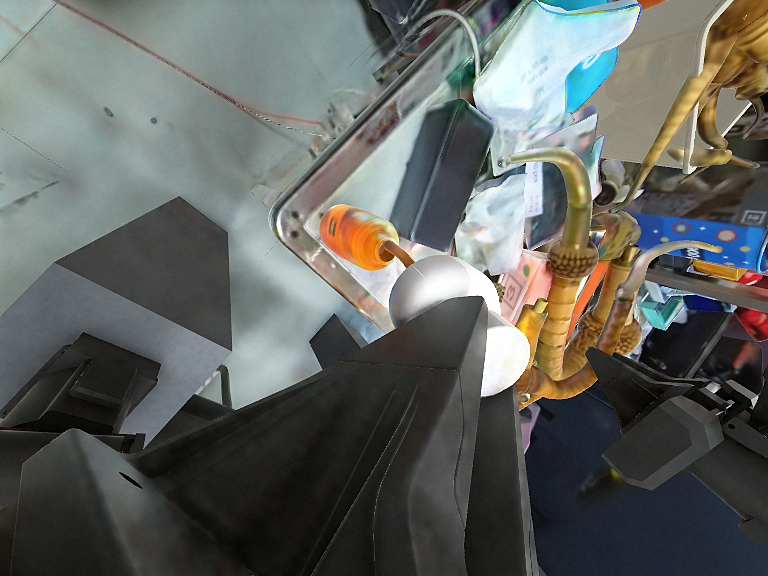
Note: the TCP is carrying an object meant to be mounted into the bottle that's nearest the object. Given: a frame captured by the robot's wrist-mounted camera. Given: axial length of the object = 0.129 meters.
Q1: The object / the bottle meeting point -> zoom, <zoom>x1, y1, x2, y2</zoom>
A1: <zoom>350, 190, 450, 290</zoom>
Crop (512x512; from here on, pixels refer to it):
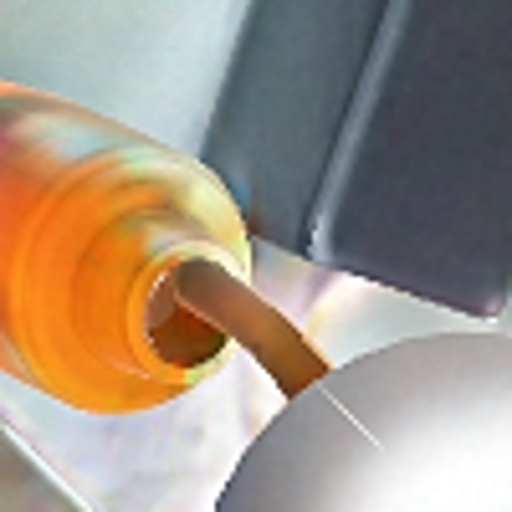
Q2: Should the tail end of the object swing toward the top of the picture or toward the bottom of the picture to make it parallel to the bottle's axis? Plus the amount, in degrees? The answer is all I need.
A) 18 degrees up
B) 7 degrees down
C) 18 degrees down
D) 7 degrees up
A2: D
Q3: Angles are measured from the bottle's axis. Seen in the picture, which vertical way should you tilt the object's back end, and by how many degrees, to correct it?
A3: Up, 7°
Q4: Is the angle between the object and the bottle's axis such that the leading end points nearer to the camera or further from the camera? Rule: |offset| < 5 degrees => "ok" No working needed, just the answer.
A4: further
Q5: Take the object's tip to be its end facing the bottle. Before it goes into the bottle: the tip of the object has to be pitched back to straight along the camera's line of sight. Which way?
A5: Toward the lens
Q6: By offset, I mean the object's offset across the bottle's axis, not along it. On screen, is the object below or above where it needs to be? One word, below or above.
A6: above
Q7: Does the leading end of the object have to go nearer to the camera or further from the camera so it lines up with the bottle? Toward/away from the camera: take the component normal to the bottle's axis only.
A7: further
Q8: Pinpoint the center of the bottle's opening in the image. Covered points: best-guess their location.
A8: (192, 313)
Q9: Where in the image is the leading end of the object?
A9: (195, 280)
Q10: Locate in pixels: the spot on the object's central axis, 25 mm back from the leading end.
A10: (241, 329)
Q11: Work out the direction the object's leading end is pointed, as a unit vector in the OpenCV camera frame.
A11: [-0.20, -0.36, 0.91]
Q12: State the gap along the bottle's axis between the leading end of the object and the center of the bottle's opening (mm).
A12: 9.2
